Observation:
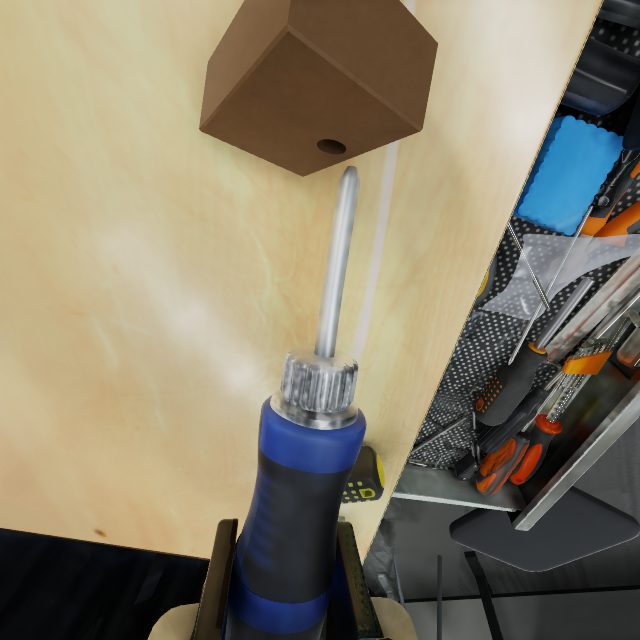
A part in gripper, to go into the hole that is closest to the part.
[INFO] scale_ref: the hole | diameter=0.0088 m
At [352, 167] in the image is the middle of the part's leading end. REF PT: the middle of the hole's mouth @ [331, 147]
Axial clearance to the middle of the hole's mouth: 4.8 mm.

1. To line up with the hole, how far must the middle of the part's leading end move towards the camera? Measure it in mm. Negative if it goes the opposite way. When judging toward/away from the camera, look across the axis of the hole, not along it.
-0.1

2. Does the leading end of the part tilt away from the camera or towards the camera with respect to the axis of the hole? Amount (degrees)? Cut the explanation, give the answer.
towards, 4 deg

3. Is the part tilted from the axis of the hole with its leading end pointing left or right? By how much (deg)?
0 deg

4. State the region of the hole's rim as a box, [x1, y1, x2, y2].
[316, 139, 346, 154]

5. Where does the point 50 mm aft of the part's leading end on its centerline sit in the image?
[322, 332]

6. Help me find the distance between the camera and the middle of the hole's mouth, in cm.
10.4 cm

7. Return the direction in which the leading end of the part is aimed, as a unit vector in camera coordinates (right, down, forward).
[0.17, -0.98, -0.14]

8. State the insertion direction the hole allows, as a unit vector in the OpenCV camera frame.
[0.17, -0.98, -0.07]

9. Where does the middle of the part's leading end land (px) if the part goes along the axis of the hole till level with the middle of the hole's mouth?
[355, 151]

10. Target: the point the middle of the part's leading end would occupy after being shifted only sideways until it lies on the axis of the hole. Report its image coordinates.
[328, 163]

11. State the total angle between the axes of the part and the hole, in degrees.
4 deg
